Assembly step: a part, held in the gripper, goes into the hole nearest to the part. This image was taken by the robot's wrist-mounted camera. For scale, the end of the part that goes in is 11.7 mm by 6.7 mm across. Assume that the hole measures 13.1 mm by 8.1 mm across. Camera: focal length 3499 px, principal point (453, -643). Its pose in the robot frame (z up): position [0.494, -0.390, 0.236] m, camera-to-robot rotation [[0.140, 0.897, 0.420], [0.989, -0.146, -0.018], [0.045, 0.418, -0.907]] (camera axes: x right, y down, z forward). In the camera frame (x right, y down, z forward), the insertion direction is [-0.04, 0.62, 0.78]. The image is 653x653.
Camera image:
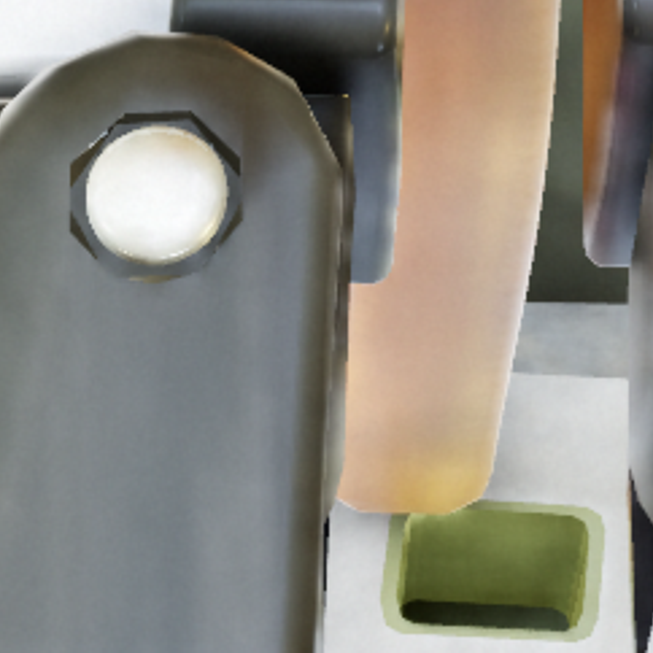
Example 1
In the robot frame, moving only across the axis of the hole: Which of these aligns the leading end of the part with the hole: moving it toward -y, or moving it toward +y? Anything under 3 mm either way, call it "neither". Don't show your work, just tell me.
+y
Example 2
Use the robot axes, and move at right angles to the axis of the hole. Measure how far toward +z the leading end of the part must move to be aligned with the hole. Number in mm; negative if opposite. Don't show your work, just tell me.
5.5
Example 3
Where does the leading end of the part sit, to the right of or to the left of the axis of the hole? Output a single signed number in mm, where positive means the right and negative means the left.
-6.6
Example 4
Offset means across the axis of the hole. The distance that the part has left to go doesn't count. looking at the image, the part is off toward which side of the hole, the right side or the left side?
the left side
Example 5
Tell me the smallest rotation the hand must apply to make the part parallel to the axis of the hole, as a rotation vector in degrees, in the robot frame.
[0, 1, 0]
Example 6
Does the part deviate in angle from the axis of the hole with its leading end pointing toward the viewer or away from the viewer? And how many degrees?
0.8° toward
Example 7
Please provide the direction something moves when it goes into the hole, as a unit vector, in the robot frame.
[0.88, -0.15, -0.46]
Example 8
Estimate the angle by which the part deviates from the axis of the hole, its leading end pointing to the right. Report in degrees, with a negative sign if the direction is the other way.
0.1
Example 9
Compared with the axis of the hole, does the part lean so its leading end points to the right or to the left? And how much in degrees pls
0.1° right
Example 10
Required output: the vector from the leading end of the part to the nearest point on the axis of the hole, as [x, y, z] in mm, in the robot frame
[3.7, 5.2, 5.5]
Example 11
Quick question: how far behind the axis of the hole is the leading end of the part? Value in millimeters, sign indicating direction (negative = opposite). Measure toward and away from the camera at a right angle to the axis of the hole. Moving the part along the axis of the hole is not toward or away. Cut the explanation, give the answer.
5.2
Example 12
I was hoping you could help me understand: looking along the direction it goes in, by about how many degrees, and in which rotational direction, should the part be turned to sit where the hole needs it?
1.5° clockwise
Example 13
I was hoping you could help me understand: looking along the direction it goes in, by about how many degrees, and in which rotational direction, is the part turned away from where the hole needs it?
1.5° counterclockwise
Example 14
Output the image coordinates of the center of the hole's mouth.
(493, 568)
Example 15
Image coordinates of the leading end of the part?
(407, 474)
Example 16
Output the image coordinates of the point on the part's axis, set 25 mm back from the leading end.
(420, 324)
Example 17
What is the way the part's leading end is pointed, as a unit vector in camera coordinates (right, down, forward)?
[-0.04, 0.63, 0.78]
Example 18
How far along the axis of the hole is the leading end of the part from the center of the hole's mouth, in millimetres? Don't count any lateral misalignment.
1.1 mm
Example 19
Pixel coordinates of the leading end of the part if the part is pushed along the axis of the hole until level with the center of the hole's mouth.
(406, 480)
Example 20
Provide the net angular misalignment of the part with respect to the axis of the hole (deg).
0.8
